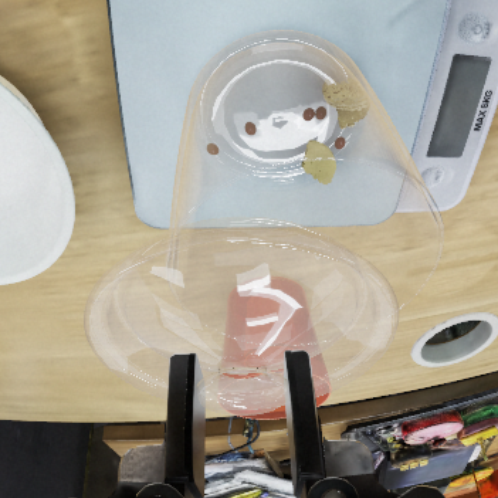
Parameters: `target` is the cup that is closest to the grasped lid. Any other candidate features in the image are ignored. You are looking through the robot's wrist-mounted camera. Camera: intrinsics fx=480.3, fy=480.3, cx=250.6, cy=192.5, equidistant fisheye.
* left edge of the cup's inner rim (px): [173, 286]
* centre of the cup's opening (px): [308, 271]
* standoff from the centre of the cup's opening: 7.2 mm
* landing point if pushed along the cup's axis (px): [240, 290]

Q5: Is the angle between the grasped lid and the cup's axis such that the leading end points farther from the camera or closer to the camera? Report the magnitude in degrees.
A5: 0 deg
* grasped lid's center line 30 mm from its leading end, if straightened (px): [245, 395]

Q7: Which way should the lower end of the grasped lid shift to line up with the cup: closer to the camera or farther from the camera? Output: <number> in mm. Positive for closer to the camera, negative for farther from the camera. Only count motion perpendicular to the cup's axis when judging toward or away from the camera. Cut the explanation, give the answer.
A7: 5.6
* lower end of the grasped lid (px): [241, 308]

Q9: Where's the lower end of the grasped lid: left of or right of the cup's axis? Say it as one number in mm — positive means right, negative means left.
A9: -22.1
